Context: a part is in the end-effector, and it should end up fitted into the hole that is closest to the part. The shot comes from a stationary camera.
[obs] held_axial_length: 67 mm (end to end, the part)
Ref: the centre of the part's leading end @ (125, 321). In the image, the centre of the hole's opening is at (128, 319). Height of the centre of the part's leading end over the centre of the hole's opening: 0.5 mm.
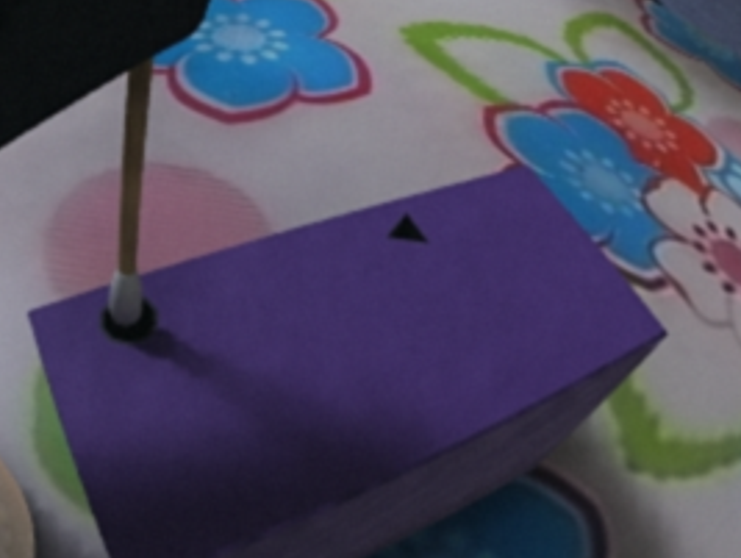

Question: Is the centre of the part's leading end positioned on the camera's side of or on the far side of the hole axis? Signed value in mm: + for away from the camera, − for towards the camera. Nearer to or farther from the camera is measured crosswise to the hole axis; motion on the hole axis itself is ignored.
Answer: -0.6
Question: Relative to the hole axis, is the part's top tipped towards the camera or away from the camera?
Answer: away
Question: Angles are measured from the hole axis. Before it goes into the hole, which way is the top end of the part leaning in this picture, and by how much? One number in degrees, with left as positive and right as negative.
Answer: -7°
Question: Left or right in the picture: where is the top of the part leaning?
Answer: Right
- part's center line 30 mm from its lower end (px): (135, 116)
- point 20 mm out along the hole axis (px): (111, 206)
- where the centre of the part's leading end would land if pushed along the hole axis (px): (125, 323)
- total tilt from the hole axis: 7 deg
